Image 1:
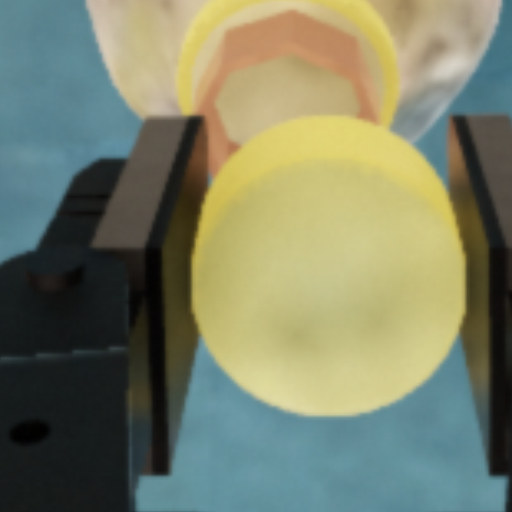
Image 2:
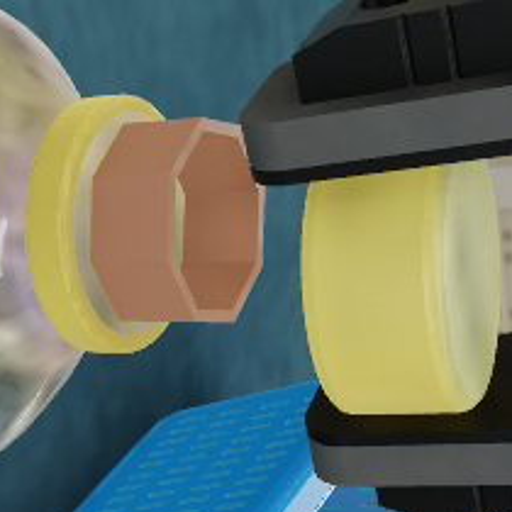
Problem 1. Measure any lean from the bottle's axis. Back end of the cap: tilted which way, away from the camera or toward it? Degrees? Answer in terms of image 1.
Toward the camera, 8°
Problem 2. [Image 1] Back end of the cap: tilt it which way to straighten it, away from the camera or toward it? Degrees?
Away from the camera, 8°
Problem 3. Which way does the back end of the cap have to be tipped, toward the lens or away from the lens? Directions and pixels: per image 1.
Away from the lens
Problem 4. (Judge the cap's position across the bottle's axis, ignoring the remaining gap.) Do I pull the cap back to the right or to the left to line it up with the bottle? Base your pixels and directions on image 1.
left
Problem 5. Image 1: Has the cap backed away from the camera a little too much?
Yes
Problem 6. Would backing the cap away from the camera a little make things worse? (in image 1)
Yes
